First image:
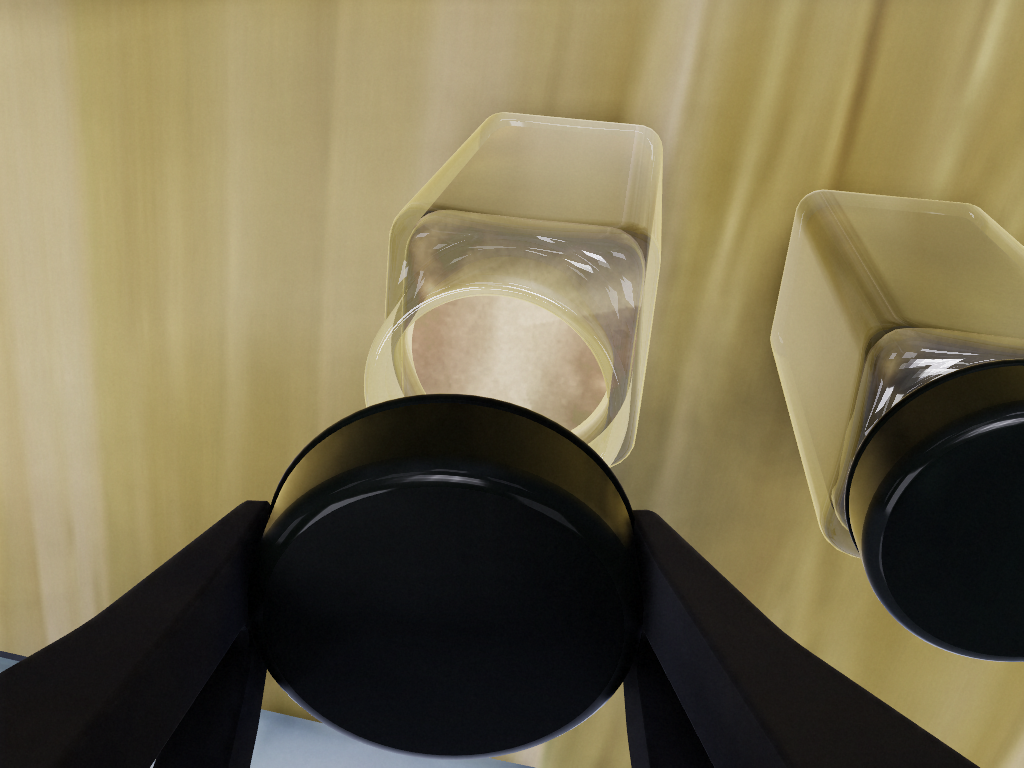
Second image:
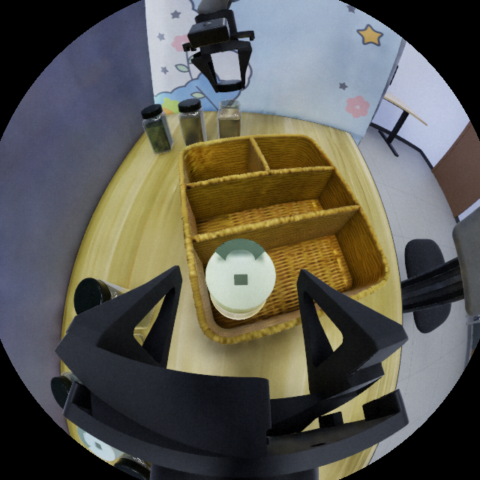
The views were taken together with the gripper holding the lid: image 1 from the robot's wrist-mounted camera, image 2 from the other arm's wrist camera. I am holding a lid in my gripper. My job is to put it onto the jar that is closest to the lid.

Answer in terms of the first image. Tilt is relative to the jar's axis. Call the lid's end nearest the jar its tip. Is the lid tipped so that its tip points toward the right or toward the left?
Its tip points toward the left.
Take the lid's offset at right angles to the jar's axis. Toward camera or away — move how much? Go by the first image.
6.7 mm toward the camera.
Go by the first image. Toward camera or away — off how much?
6.7 mm away from the camera.
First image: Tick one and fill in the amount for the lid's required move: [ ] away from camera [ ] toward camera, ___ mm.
Toward camera, 6.7 mm
